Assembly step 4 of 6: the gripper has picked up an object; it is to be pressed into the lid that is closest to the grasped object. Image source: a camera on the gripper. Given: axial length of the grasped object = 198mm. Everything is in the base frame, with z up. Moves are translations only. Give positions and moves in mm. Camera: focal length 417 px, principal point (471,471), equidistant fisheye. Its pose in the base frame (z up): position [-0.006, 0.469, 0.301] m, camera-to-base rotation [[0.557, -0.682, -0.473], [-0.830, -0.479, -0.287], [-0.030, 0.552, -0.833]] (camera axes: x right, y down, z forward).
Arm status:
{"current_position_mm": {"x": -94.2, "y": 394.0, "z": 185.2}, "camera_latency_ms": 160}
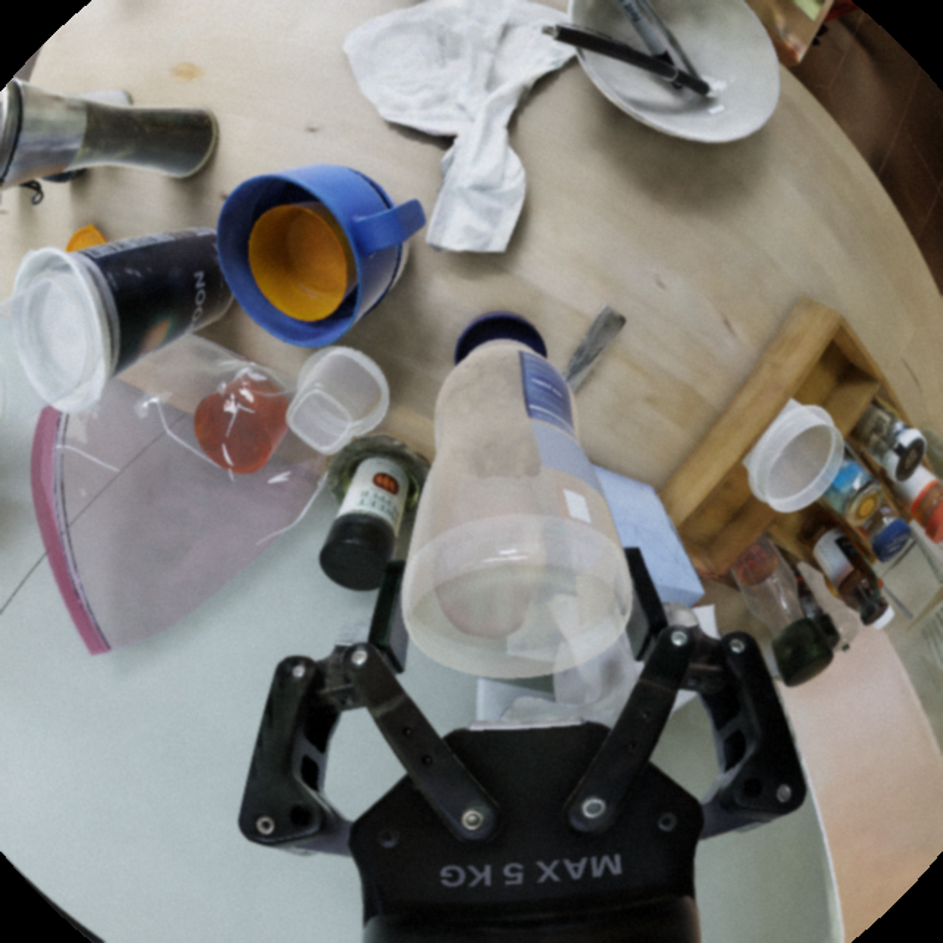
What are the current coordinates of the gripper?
{"x": -94.2, "y": 394.0, "z": 185.2}
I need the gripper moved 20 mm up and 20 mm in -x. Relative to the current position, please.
{"x": -20.0, "y": 0.0, "z": 20.0}
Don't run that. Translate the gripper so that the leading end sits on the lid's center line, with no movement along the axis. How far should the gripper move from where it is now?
{"x": 9.4, "y": 8.0, "z": 0.0}
